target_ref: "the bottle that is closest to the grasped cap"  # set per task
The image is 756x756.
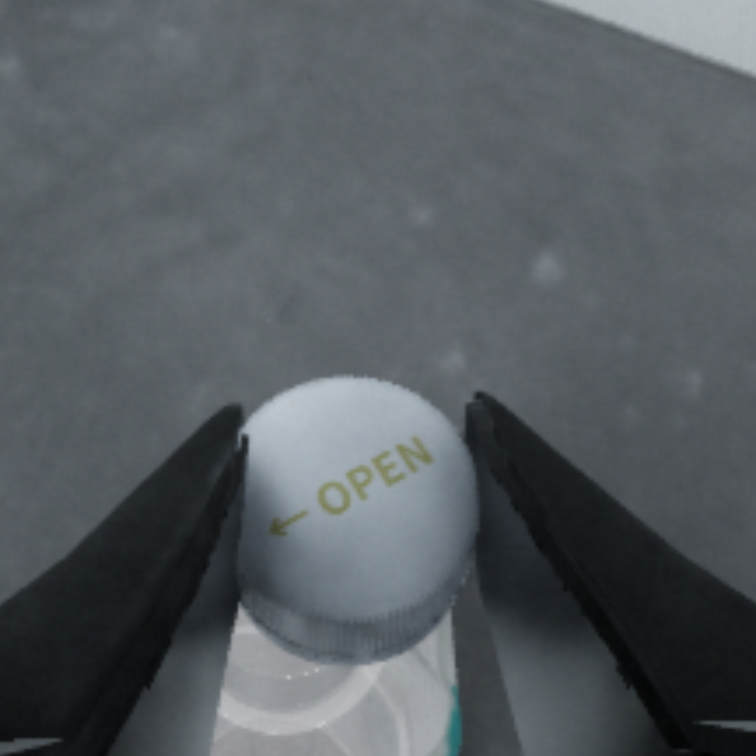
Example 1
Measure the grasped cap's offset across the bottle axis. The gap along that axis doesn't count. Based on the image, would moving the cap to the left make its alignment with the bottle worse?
No
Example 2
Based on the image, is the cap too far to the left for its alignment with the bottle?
No
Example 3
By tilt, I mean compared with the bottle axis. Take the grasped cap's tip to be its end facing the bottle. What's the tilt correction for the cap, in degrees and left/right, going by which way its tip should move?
3° left
